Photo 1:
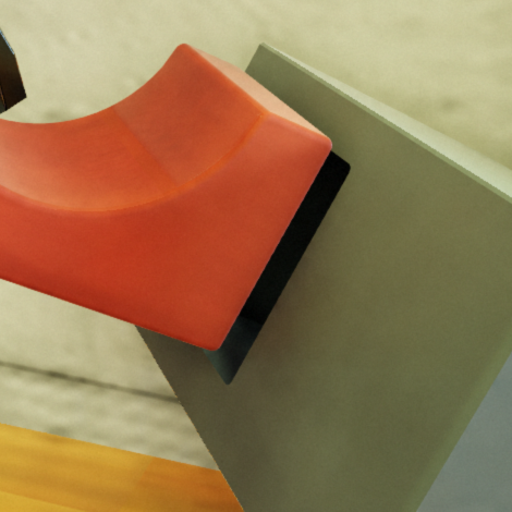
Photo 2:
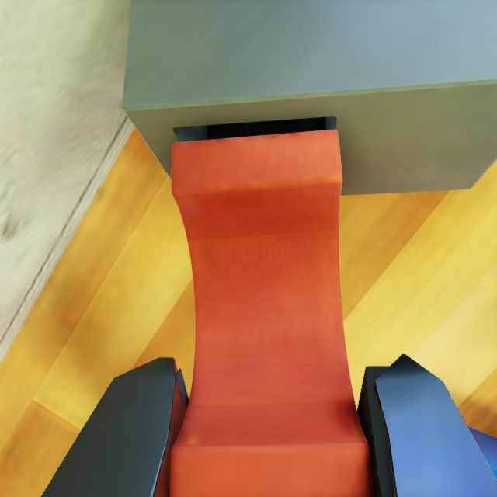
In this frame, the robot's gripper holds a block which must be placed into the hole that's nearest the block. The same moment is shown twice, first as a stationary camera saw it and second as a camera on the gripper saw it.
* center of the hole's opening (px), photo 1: (243, 229)
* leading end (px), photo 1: (231, 201)
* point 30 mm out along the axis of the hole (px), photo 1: (40, 140)
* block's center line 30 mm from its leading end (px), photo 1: (25, 114)
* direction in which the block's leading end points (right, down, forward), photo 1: [0.85, 0.37, 0.37]
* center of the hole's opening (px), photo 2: (260, 160)
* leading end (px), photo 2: (259, 169)
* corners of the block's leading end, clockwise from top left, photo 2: (170, 140), (338, 126), (326, 190), (202, 199)
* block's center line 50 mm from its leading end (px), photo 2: (271, 427)
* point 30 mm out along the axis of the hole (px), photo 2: (262, 298)
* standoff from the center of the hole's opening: 3.4 mm
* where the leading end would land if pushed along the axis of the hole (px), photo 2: (259, 154)
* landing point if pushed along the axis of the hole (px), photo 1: (253, 210)

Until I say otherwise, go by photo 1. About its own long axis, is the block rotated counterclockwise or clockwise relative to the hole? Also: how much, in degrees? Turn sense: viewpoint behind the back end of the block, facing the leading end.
clockwise, 1°

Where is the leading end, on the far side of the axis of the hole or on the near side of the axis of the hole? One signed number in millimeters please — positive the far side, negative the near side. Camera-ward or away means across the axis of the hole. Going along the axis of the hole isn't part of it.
-0.5

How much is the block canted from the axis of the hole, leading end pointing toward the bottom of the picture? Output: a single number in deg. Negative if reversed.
-1

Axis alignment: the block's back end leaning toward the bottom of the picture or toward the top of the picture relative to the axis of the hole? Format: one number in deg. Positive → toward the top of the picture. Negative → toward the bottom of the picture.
-1

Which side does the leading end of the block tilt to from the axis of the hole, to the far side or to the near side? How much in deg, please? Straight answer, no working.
far side, 2°

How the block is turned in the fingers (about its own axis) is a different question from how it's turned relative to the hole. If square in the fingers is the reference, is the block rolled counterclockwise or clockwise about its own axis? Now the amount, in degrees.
counterclockwise, 1°
